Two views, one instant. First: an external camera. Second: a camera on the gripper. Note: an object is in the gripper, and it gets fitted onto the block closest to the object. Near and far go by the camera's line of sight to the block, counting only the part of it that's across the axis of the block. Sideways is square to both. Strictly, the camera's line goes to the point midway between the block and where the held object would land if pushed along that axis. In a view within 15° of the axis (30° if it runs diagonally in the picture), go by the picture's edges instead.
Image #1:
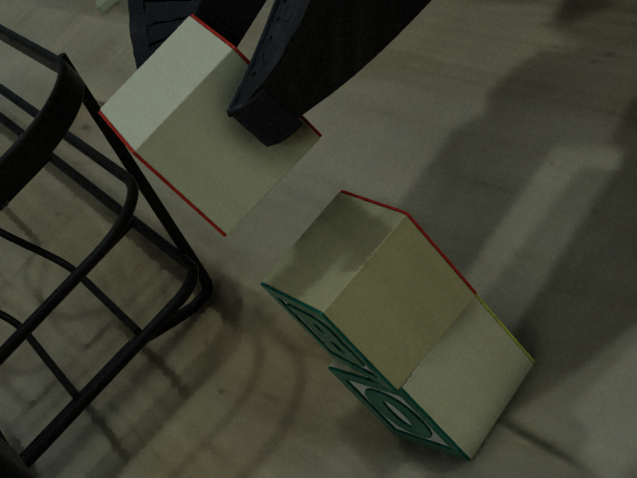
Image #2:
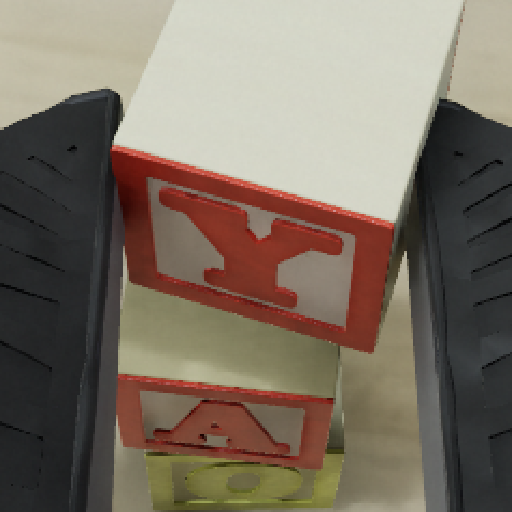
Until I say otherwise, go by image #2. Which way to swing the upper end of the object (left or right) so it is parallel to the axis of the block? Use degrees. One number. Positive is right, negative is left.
1
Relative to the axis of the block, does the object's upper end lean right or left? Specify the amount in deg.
1° left
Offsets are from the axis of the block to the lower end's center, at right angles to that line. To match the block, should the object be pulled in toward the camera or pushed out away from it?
Pushed out
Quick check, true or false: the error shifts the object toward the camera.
True
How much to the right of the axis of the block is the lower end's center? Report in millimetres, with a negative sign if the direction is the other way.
6.1
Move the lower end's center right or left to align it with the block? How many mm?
6.1 mm left
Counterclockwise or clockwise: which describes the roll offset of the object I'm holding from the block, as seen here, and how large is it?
Clockwise, 11°.
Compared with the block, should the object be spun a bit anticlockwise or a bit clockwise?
anticlockwise
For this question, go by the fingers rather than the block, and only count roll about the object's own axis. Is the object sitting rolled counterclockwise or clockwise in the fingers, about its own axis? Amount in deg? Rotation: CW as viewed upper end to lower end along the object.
18° clockwise
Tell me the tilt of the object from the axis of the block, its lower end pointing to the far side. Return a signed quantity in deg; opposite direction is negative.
-4
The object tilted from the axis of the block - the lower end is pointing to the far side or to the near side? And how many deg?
4° to the near side
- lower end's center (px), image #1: [251, 165]
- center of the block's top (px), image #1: [331, 248]
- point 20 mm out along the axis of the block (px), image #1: [277, 190]
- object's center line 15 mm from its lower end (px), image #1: [206, 122]
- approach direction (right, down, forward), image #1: [0.59, 0.64, 0.50]
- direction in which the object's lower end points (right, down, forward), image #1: [0.61, 0.59, 0.53]
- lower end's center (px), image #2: [288, 208]
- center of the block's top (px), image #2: [235, 282]
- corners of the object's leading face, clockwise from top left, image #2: [213, 76], [439, 138], [373, 356], [128, 283]
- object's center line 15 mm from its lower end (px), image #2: [291, 140]
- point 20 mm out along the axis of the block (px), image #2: [237, 217]
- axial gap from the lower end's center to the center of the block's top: 26.0 mm
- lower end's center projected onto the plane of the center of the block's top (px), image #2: [281, 294]
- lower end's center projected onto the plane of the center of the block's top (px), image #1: [320, 239]
